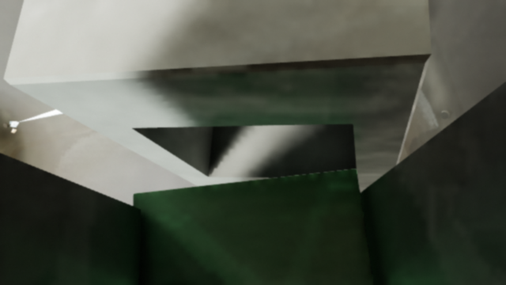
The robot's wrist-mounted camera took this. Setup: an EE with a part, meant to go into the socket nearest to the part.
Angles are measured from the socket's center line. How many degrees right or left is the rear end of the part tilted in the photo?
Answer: 8° right.
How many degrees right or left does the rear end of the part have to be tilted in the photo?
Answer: 8° left.
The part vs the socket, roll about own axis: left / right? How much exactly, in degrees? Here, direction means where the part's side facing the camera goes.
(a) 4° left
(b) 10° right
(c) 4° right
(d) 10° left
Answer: c
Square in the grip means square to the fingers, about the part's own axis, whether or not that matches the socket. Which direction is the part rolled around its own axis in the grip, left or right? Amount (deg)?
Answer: left, 8°
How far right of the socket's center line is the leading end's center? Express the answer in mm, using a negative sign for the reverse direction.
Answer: 0.2
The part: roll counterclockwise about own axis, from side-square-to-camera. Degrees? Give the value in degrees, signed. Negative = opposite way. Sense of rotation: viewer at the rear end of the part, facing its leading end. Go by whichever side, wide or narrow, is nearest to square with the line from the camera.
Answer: 9
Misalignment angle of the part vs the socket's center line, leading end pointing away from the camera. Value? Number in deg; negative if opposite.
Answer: 0
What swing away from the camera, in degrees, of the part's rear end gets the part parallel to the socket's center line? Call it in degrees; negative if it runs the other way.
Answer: 0
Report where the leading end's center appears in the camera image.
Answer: (259, 197)
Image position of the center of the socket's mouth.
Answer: (261, 157)
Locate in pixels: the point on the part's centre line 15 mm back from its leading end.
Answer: (265, 274)
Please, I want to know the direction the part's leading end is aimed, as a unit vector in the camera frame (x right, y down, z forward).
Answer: [-0.08, -0.96, 0.28]
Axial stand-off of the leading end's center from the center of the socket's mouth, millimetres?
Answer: 8.1 mm
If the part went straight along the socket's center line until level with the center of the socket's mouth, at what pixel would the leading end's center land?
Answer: (262, 159)
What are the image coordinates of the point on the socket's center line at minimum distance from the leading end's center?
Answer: (259, 196)
